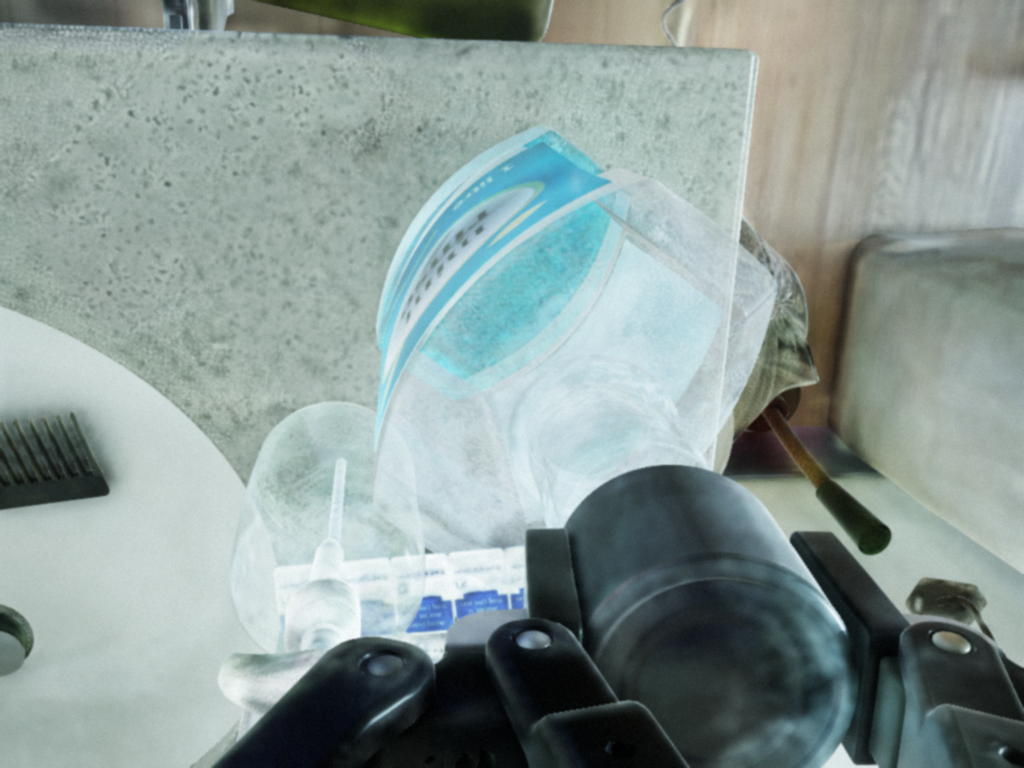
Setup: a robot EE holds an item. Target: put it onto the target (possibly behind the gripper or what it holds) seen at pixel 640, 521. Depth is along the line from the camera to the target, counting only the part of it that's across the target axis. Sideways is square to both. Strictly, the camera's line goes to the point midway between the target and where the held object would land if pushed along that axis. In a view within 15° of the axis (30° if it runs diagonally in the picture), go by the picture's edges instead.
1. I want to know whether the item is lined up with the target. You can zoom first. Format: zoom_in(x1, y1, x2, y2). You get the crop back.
zoom_in(430, 278, 920, 768)
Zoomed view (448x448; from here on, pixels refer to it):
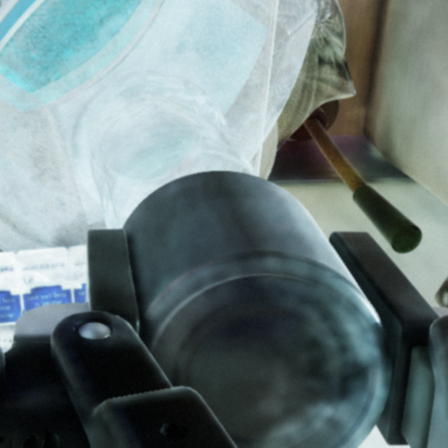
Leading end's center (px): [218, 268]
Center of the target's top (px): [192, 222]
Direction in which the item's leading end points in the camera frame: [0.00, -0.21, 0.98]
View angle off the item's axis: 25°
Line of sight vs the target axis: 32°

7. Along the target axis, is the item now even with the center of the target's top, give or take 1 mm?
No
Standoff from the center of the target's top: 20 mm
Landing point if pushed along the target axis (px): [192, 221]
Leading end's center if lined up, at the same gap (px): [218, 269]

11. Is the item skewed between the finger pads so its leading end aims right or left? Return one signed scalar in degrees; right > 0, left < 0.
1

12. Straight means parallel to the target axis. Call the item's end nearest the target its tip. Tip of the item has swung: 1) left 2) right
2

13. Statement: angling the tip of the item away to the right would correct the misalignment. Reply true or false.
false

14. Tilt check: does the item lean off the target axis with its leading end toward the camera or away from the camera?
Away

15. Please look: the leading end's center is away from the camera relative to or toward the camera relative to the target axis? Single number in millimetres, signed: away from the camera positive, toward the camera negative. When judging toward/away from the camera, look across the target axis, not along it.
0
